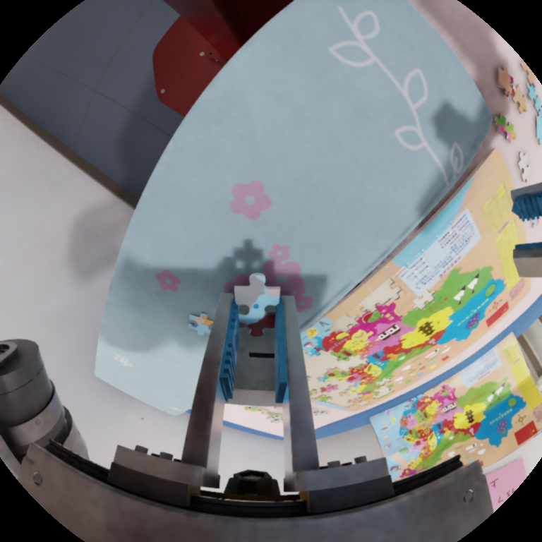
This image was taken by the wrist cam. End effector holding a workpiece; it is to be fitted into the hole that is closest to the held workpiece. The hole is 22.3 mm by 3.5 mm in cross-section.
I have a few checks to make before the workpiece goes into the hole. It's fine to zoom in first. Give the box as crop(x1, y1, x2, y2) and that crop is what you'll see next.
crop(210, 250, 340, 380)
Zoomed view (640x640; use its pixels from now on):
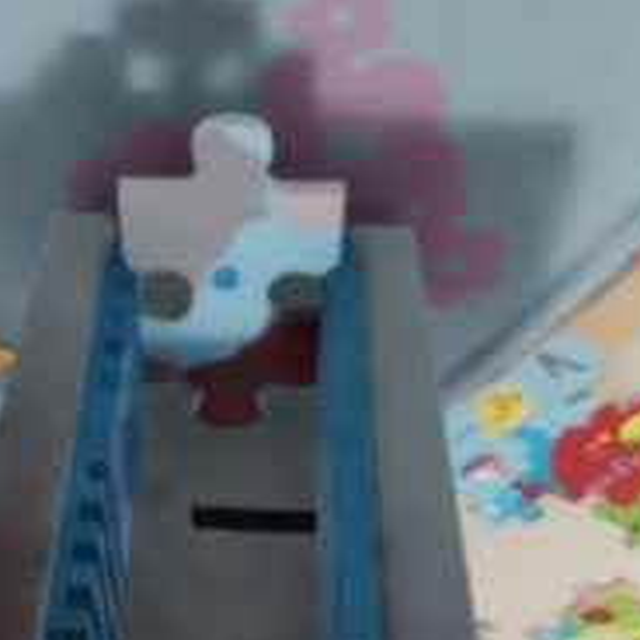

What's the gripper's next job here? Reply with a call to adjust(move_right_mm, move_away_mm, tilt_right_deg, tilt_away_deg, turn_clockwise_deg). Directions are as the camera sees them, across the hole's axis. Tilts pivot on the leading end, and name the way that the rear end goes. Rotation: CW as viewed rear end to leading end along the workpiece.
adjust(6.1, 1.7, -1, -1, 3)

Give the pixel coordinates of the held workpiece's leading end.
[228, 424]

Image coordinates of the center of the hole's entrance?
[278, 521]

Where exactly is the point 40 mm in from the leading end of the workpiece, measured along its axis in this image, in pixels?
[232, 136]

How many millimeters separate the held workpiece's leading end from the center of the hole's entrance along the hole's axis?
22.3 mm

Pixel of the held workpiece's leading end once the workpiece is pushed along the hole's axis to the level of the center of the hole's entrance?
[229, 531]

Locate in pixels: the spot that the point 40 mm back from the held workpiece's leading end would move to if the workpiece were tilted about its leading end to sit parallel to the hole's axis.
[228, 141]
